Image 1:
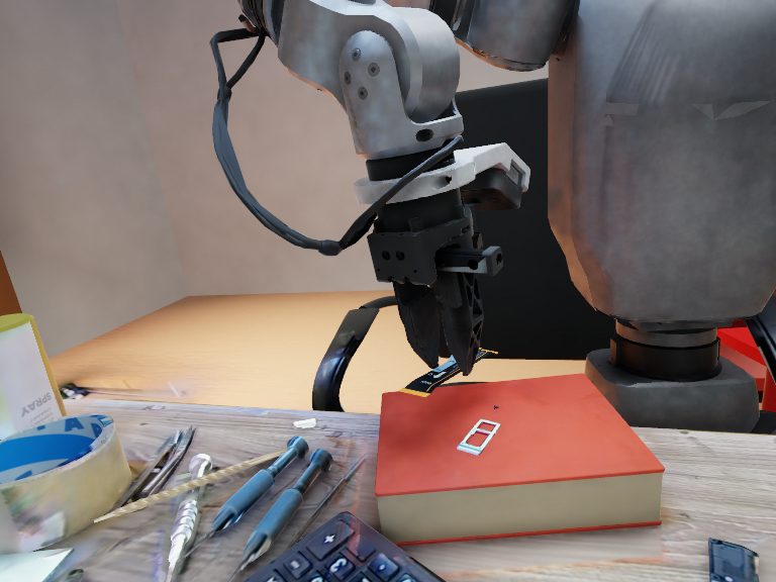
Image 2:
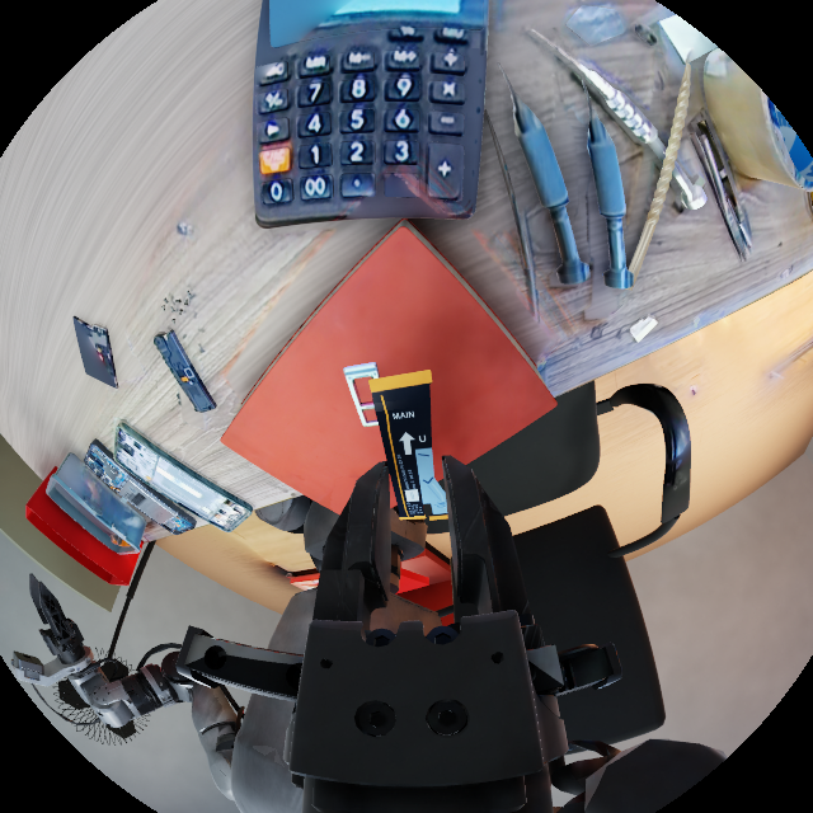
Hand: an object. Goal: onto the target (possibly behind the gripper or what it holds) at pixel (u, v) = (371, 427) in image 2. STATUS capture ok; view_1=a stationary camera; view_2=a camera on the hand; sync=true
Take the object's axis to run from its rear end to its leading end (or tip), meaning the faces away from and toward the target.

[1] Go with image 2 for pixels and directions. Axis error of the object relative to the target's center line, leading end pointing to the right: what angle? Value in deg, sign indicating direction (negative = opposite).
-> -1.2
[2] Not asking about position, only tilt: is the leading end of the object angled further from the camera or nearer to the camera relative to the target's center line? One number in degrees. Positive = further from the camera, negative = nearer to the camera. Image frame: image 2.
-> -5.0
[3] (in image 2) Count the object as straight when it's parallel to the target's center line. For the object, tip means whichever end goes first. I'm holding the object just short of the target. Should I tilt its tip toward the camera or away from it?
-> Away from the camera.
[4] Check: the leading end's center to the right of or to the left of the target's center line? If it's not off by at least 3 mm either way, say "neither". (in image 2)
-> right
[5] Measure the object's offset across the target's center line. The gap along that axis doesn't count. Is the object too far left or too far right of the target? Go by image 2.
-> right
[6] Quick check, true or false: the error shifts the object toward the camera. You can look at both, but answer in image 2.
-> True
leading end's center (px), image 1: (454, 369)
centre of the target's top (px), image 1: (496, 422)
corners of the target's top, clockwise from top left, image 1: (380, 391), (584, 372), (670, 468), (373, 494)
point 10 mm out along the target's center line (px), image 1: (496, 409)
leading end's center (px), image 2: (411, 467)
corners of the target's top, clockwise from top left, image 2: (402, 223), (562, 404), (359, 525), (217, 442)
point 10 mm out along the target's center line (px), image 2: (370, 440)
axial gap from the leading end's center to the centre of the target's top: 40.9 mm
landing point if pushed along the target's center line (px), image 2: (411, 403)
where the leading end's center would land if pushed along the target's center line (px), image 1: (458, 423)
